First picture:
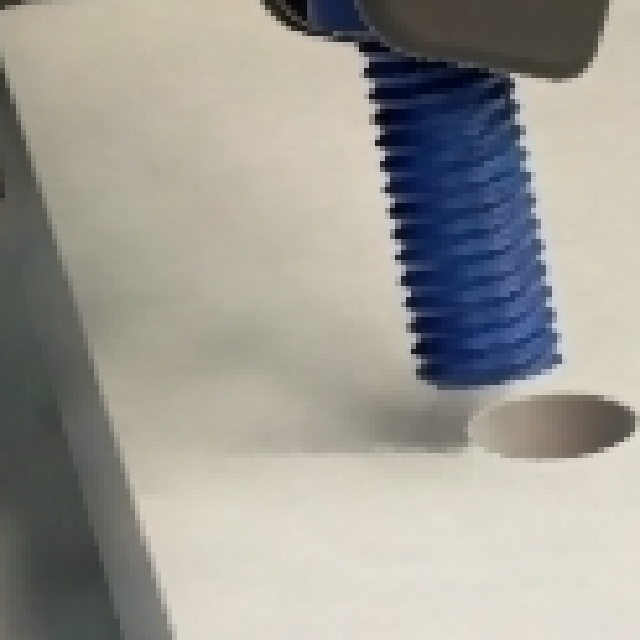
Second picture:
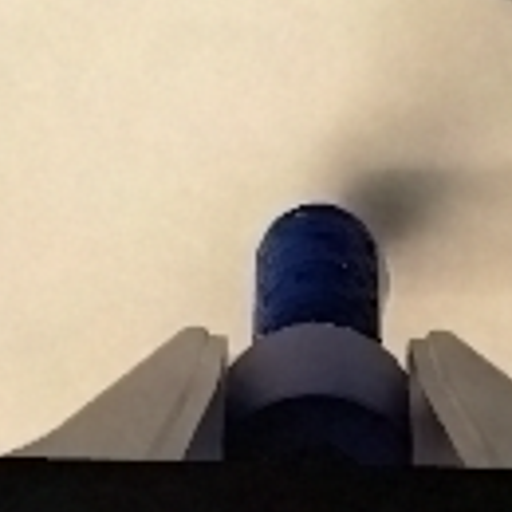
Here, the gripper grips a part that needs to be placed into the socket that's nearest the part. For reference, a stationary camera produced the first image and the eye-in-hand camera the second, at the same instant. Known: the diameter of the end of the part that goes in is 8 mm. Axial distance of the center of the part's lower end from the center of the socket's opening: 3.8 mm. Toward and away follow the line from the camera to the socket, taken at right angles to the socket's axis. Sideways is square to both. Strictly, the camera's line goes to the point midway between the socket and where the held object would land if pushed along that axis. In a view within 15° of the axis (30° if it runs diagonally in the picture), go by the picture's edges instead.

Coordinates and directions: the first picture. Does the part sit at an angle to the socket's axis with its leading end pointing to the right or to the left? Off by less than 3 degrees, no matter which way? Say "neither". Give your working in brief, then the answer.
Leading end at (490, 371)
10 mm back along its center line: (459, 191)
If it were straight, that would be at (477, 198)
The difference has a component of 18.4 px to the left
At about 18.68 px/mm, that's 18.4 / 18.68 = 1.0 mm
Its back end leans asin(1.0 / 10) = 6° that way, so its leading end points to the right
Answer: Right
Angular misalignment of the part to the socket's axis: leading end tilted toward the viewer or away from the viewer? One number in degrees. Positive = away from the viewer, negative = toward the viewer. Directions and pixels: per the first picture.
-10
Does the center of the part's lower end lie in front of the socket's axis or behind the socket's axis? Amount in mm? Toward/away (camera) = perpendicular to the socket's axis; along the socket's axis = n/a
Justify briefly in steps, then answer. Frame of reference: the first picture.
The first picture: leading end at (490, 371), socket at (552, 425)
The second picture: leading end at (317, 258), socket at (323, 278)
Let g be the gap along the axis, d the offset away from the first picture's camera, and s the offset to the right in the first picture
s ≈ -3.1 mm
In the first picture it looks 3.1 mm out along the axis: 0.92 g + 0.38 d = 3.1
In the second picture it looks -0.9 mm across the axis (right is positive): 1.0 d - 0.07 s = -0.9
Solving: g = 3.8 mm, d = -1.1 mm
Answer: In front, 1.1 mm
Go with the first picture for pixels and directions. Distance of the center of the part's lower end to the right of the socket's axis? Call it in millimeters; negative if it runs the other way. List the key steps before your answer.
Leading end at (490, 371), socket at (552, 425)
Gap along the axis ≈ 3.8 mm
Pushed straight in, it lands at (495, 436)
Its miss has a component of 57.6 px to the left
Scale that way ≈ 18.47 px/mm
Offset = 57.6 / 18.47 = 3.1 mm
Answer: -3.1
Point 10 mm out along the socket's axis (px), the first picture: (540, 253)
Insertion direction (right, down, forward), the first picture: [0.06, 0.90, 0.42]
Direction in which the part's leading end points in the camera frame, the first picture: [0.16, 0.95, 0.26]
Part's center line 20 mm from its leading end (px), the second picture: (316, 425)
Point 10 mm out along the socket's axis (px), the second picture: (292, 355)
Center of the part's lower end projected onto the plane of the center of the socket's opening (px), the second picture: (328, 231)
